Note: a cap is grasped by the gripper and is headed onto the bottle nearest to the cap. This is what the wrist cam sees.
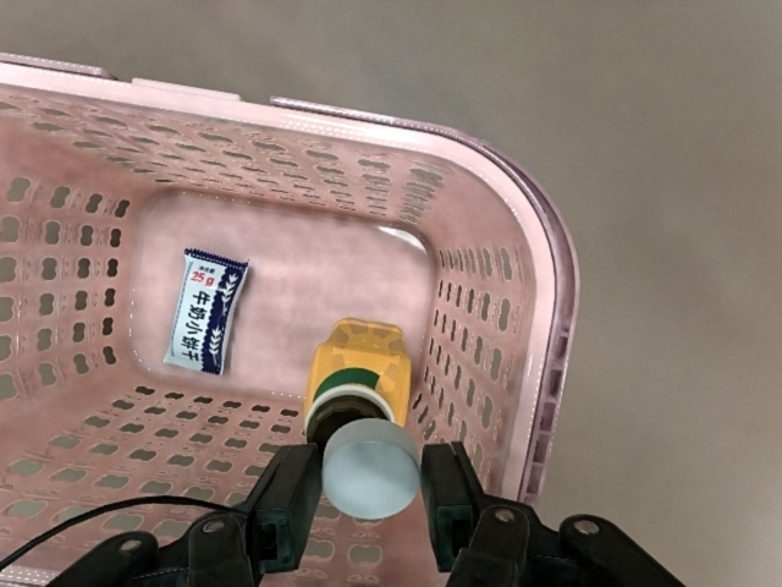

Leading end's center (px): (371, 458)
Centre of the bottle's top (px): (347, 445)
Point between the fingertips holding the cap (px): (372, 464)
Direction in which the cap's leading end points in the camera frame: [-0.02, -0.31, 0.95]
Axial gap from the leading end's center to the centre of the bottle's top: 5.8 mm
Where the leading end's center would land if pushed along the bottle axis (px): (372, 451)
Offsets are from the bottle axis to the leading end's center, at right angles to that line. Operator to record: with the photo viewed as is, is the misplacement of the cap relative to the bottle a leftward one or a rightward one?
Rightward
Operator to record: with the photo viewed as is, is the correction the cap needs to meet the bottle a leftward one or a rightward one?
Leftward
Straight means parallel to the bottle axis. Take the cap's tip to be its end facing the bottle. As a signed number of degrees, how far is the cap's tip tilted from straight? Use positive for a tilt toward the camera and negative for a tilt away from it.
+13°
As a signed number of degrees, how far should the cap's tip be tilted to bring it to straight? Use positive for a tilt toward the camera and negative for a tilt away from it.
-13°
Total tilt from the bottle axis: 13°
